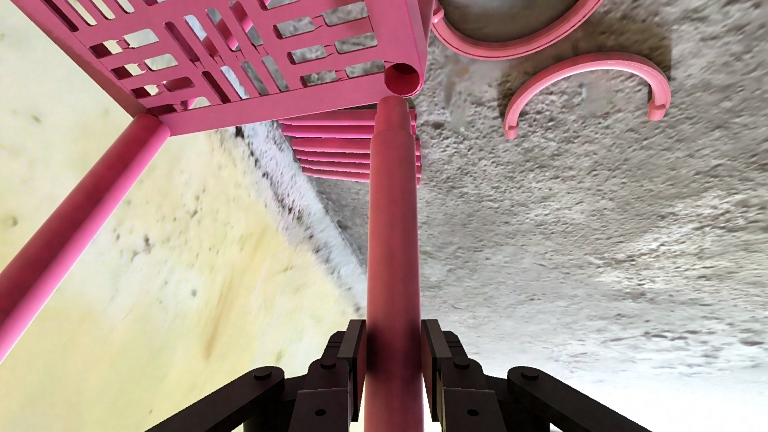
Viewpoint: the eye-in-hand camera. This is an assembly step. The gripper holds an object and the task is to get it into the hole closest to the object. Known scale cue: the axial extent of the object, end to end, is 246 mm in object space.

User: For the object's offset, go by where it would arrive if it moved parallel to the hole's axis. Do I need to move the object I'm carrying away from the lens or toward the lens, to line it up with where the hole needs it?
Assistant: I need to move it toward the lens.
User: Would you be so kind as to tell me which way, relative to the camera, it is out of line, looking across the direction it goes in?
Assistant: Away from the camera
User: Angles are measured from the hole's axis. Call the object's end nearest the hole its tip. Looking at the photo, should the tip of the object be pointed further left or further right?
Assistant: It should be pointed further right.
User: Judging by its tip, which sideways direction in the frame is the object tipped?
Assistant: Left
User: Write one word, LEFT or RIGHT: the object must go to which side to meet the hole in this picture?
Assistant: RIGHT
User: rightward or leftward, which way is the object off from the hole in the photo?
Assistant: leftward
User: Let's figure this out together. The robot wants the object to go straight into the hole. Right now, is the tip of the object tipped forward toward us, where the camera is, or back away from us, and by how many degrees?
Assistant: Forward toward us, 12 degrees.
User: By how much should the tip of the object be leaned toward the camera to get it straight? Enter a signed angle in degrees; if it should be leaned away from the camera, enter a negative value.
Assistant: -12°
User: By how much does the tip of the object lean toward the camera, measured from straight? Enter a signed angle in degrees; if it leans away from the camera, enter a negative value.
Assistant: 12°
